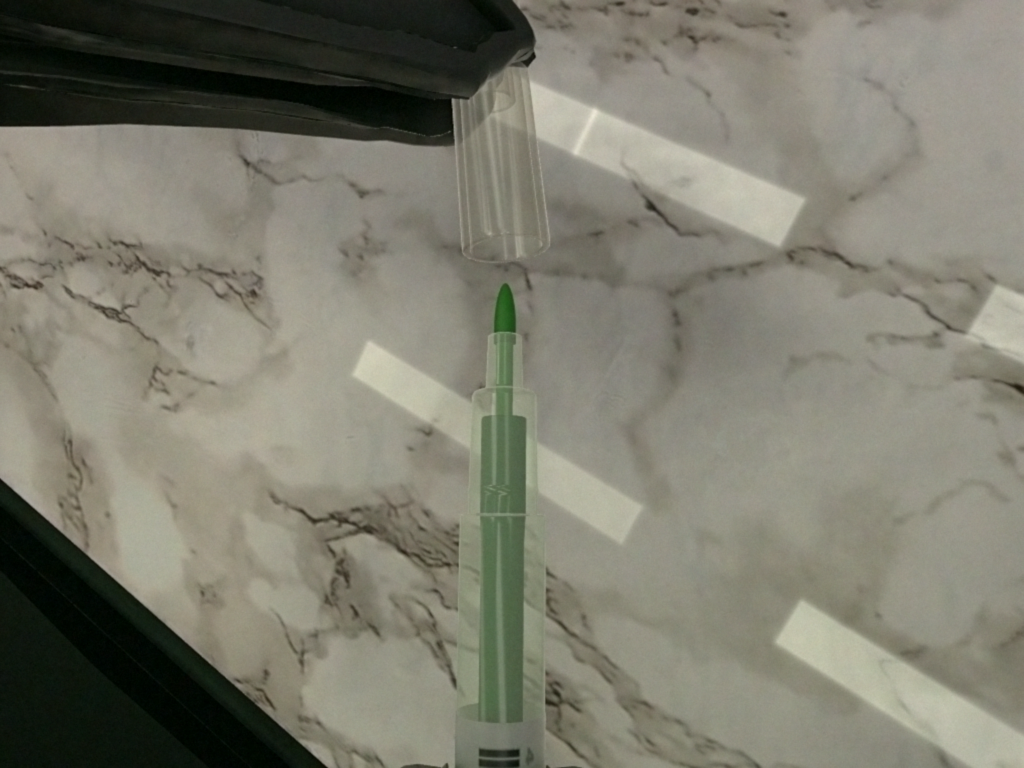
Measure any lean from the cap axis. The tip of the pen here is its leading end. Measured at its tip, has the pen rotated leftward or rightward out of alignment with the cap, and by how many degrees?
Rightward, 6.2°
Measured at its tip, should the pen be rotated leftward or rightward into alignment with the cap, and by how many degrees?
Leftward, 6.2°
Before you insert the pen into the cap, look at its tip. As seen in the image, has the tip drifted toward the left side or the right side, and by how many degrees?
The right side, 6.2 degrees
